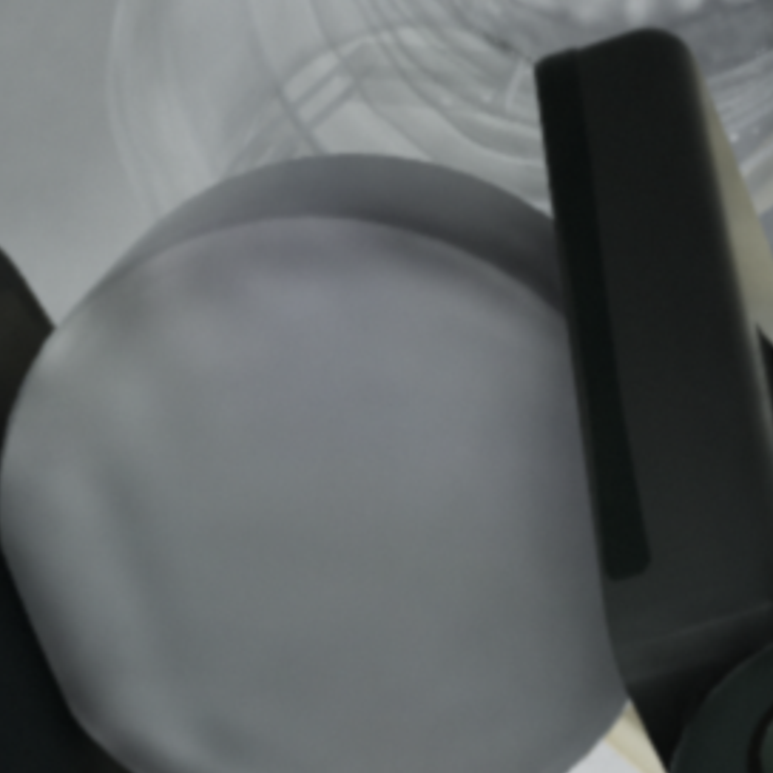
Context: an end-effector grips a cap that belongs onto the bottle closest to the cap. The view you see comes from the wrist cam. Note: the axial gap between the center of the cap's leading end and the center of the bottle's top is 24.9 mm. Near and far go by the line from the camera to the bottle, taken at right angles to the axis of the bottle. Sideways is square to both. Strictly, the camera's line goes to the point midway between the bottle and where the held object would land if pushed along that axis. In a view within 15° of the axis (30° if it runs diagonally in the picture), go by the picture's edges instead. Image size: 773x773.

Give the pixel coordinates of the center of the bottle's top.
(413, 278)

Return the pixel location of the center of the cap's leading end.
(369, 455)

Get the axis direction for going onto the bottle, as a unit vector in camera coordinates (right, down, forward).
[0.11, -0.38, 0.92]

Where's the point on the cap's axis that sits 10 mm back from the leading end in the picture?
(336, 533)

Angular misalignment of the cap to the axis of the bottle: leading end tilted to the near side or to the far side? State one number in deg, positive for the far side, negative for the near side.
+4

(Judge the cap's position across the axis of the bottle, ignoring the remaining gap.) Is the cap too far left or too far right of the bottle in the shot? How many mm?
Right, 1.8 mm

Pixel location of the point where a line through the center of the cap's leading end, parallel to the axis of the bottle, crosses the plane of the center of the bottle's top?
(444, 284)
